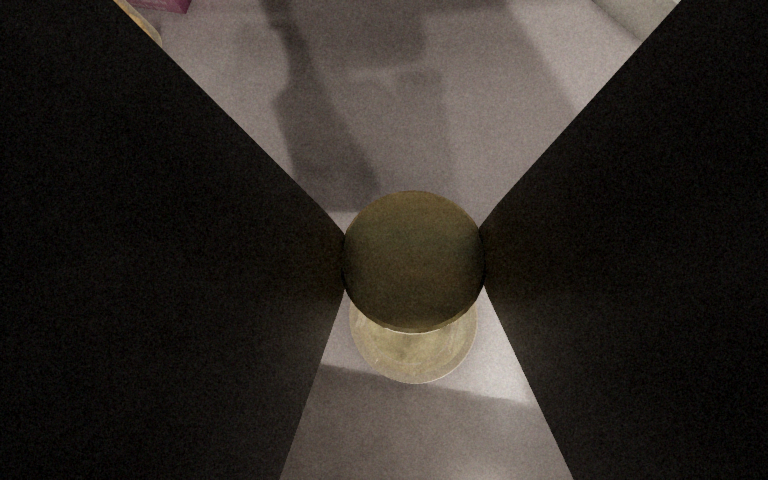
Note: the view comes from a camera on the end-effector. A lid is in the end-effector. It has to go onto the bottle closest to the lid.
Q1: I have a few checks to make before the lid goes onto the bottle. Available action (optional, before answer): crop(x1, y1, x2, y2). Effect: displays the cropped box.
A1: crop(210, 120, 520, 430)
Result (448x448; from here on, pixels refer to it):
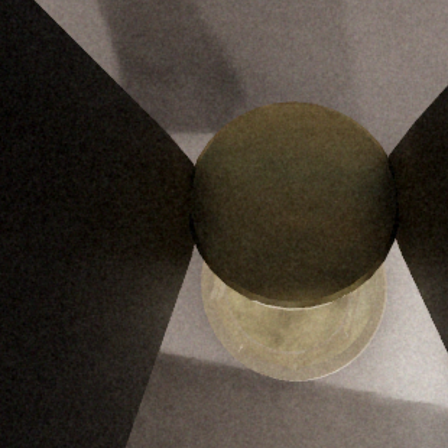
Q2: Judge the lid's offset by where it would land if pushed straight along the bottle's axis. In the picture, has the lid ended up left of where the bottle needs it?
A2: No
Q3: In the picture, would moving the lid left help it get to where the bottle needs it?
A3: Yes
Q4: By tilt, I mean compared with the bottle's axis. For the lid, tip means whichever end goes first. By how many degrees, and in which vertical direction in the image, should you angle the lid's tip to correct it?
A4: 9° up
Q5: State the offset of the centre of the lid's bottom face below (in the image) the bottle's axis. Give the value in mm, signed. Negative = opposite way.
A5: -15.6
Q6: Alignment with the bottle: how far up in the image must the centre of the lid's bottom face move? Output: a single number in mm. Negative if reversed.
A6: -15.6
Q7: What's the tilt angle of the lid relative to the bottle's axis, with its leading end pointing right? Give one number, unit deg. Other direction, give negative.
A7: -3
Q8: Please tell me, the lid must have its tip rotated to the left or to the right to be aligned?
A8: To the right.
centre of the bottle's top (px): (285, 289)
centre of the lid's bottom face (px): (291, 209)
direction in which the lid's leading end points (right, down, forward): [0.08, 0.32, 0.94]
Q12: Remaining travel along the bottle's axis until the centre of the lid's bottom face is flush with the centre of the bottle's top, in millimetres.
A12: Hard to tell from nearly end-on: about 1 to 12 mm. A look from the side would help.
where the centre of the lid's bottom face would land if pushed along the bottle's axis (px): (293, 213)
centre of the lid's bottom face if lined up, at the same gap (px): (282, 293)
